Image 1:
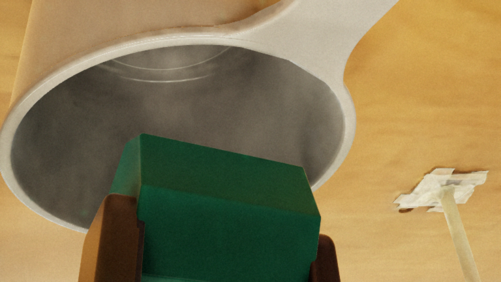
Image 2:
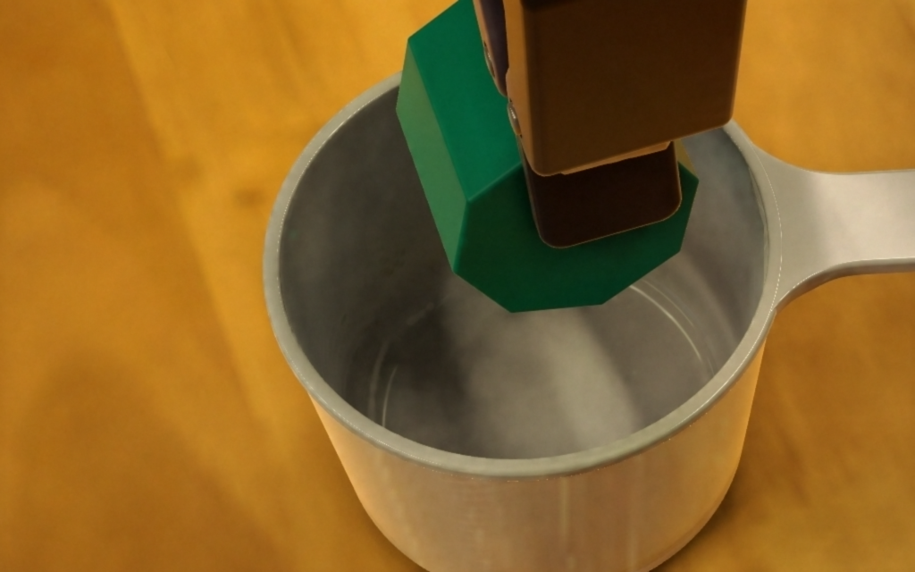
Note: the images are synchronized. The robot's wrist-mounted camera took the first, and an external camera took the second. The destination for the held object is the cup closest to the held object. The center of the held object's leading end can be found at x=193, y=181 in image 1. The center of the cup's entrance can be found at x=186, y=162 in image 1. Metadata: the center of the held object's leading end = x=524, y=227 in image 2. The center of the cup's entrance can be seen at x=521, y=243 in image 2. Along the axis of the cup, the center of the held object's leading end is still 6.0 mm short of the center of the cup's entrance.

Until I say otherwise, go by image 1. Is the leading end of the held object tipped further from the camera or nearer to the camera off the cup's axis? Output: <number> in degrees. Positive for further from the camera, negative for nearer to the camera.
17.5

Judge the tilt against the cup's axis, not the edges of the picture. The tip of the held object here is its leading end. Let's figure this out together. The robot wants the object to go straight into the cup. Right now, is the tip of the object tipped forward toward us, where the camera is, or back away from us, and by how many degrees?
Back away from us, 17.5 degrees.

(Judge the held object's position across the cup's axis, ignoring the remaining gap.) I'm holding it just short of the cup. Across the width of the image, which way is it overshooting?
To the right.

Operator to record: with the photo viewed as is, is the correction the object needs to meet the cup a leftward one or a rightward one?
Leftward

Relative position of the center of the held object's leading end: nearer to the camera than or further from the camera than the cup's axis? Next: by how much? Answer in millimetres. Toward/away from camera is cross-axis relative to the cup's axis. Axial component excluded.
0 mm

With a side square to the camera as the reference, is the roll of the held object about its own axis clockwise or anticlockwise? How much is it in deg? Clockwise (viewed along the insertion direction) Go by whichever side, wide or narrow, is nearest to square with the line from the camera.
clockwise, 25.2°
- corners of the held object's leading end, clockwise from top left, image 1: x=127, y=136, x=277, y=167, x=249, y=220, x=106, y=196
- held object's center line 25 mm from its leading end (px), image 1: x=205, y=259
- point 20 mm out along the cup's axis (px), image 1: x=195, y=234
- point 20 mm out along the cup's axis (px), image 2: x=513, y=173
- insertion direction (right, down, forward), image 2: [0.09, 0.54, 0.83]
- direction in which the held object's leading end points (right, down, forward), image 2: [-0.15, 0.68, 0.71]
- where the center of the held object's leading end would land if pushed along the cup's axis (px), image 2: x=526, y=247
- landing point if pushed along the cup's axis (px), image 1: x=190, y=161

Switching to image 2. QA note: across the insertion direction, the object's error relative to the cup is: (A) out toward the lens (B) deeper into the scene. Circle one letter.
A

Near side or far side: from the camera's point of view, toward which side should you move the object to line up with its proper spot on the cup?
Far side

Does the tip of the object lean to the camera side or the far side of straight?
It leans to the camera side, by 9.7°.

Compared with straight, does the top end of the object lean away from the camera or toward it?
away

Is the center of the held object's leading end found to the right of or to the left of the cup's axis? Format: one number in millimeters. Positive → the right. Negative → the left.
1

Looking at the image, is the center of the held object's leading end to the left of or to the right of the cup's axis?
right
